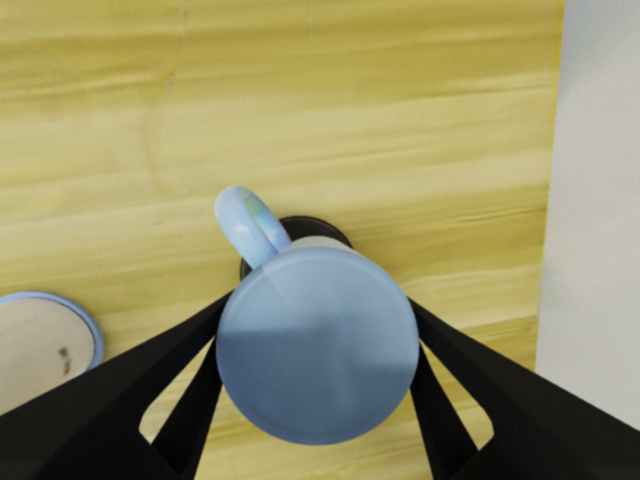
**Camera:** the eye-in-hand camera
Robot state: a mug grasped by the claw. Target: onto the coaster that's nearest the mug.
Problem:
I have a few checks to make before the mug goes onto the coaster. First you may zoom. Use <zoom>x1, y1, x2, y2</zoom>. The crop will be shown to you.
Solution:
<zoom>190, 110, 520, 440</zoom>
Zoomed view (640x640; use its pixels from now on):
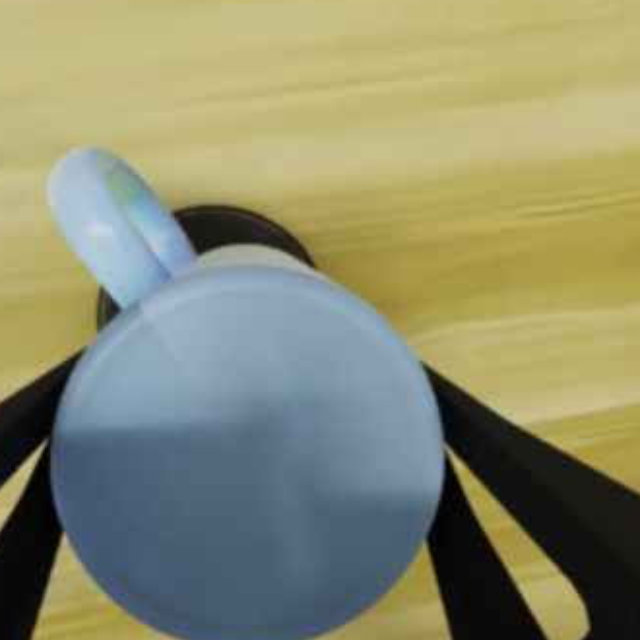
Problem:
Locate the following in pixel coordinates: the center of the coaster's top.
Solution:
(214, 320)
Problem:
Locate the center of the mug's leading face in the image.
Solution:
(245, 340)
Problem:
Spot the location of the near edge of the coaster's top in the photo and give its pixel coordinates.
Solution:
(202, 205)
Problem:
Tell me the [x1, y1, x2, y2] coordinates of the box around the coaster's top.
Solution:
[95, 205, 326, 424]
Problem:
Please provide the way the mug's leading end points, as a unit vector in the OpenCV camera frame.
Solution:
[-0.03, -0.06, 1.00]
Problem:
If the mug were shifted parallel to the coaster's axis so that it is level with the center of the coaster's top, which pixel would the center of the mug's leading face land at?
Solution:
(241, 318)
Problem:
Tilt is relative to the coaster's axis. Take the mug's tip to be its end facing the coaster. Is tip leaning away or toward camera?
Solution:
away
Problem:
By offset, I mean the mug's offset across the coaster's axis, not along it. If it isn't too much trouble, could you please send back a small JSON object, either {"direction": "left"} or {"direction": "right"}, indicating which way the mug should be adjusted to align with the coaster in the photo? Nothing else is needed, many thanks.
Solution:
{"direction": "left"}
